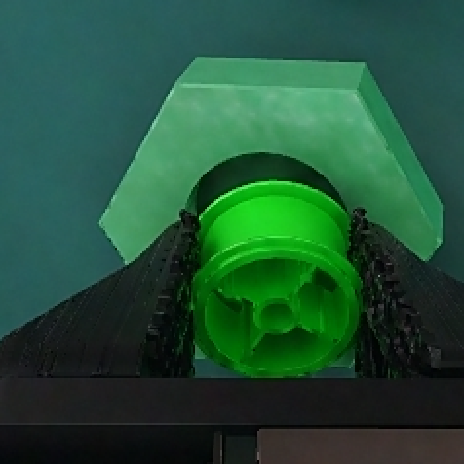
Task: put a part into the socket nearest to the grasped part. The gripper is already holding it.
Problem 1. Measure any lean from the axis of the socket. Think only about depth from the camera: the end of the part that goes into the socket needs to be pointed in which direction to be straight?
Away from the camera
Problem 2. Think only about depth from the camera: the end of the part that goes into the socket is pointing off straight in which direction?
Toward the camera
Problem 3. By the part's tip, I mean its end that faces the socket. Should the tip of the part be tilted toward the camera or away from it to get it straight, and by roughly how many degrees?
Away from the camera, 7.7°
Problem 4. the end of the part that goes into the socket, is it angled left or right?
left
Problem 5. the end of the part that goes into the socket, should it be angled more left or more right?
right
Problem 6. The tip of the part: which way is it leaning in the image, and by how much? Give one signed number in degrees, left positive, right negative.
13.4°
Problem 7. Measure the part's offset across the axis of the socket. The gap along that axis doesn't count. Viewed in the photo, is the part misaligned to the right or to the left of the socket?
Right
